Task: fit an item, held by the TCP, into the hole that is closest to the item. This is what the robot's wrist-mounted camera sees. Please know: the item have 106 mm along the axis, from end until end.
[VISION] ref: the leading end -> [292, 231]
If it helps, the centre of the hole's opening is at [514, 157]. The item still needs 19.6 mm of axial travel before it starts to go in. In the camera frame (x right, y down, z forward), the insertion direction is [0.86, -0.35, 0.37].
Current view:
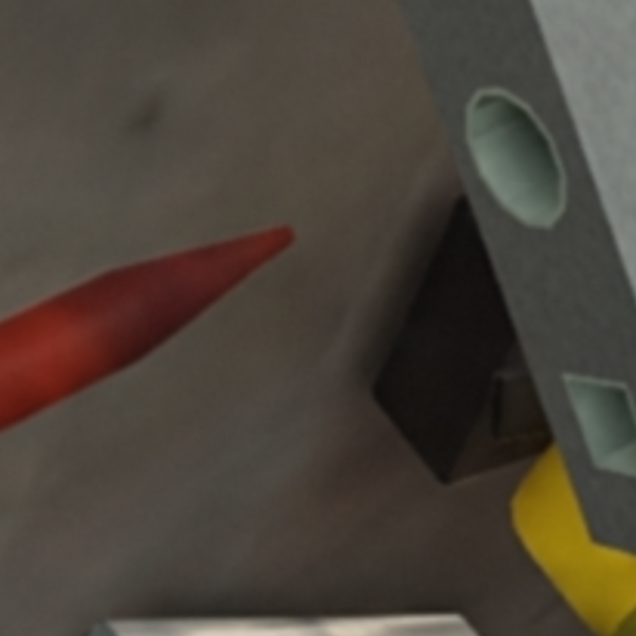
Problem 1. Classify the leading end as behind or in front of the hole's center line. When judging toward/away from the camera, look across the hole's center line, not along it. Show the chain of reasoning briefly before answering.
Leading end at [292, 231], hole at [514, 157]
Gap along the axis ≈ 19.6 mm
Pushed straight in, it lands at [487, 139]
Its miss has a component of 15.3 px away from the viewer
Scale that way ≈ 6.41 px/mm
Offset = 15.3 / 6.41 = 2.4 mm
So: Behind
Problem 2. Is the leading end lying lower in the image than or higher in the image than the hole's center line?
Higher
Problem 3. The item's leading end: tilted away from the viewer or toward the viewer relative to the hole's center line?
Away
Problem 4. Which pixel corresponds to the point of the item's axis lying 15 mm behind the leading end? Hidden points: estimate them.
[148, 302]
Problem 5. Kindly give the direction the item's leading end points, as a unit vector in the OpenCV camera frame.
[0.78, -0.29, 0.55]
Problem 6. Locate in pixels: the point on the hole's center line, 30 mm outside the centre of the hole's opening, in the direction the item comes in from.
[205, 306]
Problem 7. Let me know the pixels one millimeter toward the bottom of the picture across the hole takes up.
12.5
